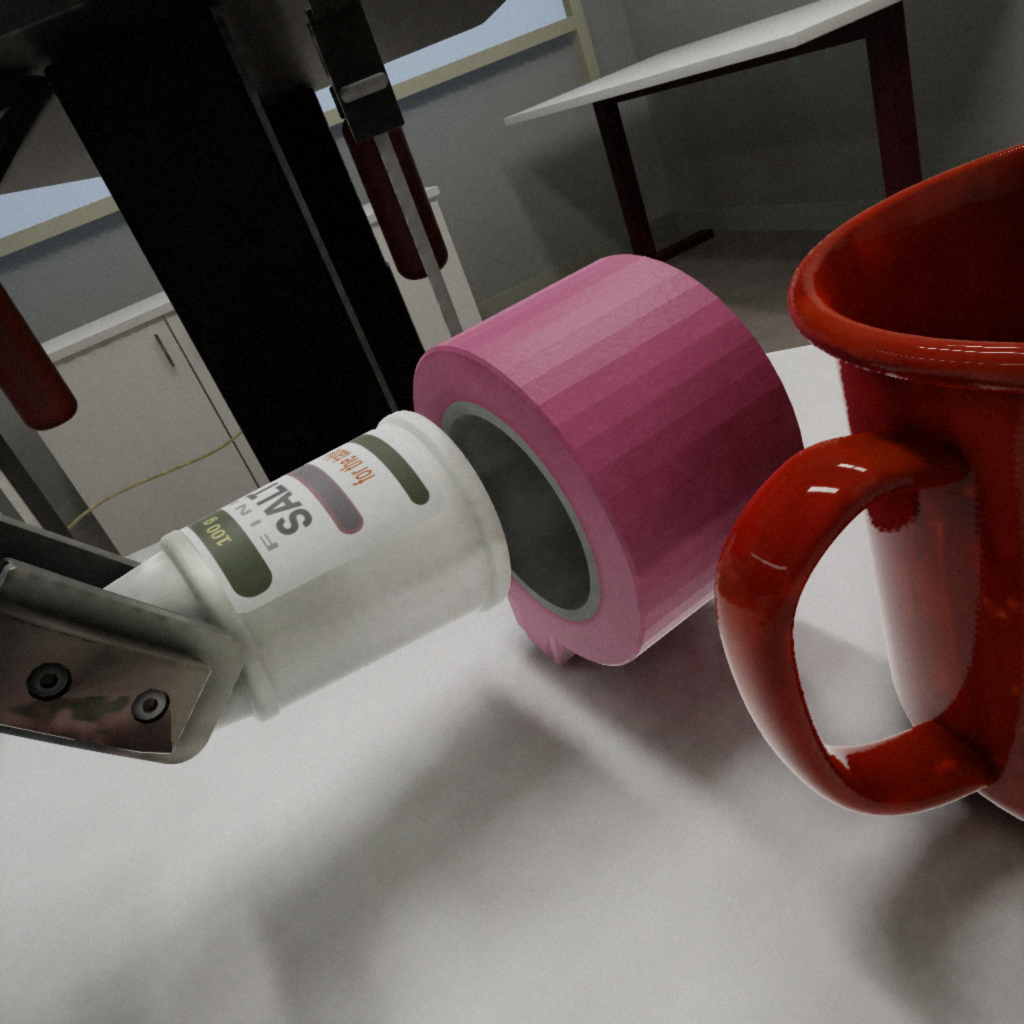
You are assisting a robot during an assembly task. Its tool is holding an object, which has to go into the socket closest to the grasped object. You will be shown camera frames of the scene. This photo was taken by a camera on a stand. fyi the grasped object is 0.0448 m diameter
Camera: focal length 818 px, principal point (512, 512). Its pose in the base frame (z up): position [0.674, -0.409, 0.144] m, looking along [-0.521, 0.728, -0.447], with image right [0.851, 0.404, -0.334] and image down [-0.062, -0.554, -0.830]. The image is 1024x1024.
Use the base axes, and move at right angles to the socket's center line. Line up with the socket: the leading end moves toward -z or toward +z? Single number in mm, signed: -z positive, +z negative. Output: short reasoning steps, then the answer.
Move toward the bottom of the picture ≈ 8.4 mm, along [0.39, -0.24, -0.89]
Move away from the viewer ≈ -7.7 mm, along [-0.76, 0.46, -0.46]
z: 8.4 × -0.89 + -7.7 × -0.46 = -3.9 mm
So: 3.9
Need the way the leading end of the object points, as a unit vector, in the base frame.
[0.48, 0.87, -0.08]
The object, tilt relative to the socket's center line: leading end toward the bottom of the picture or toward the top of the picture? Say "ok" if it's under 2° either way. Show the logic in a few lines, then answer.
Leading end at (448, 508)
30 mm back along its center line: (318, 578)
If it were straight, that would be at (321, 587)
The difference has a component of 8.6 px toward the top of the picture
At about 5.21 px/mm, that's 8.6 / 5.21 = 1.7 mm
Its back end leans asin(1.7 / 30) = 3° that way, so its leading end points toward the bottom of the picture
So: Down
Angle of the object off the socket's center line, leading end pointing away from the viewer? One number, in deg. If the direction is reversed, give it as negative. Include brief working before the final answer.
Leading end at (448, 508)
30 mm back along its center line: (318, 578)
If it were straight, that would be at (321, 587)
The difference has a component of 1.5 px toward the viewer
At about 0.68 px/mm, that's 1.5 / 0.68 = 2.2 mm
Its back end leans asin(2.2 / 30) = 4° that way, so its leading end points away from the viewer
So: 4
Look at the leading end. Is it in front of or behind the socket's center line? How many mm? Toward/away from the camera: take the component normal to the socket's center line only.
Behind, 7.7 mm
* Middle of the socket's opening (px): (515, 514)
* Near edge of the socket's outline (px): (555, 492)
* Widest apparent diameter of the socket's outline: 227 px
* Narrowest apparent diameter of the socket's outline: 81 px
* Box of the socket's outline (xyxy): [449, 414, 589, 610]
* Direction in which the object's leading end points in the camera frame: [0.79, -0.45, 0.42]
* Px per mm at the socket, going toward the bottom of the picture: 5.0
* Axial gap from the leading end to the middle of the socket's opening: 8.8 mm
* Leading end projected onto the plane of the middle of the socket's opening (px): (482, 487)
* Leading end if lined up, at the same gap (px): (480, 537)
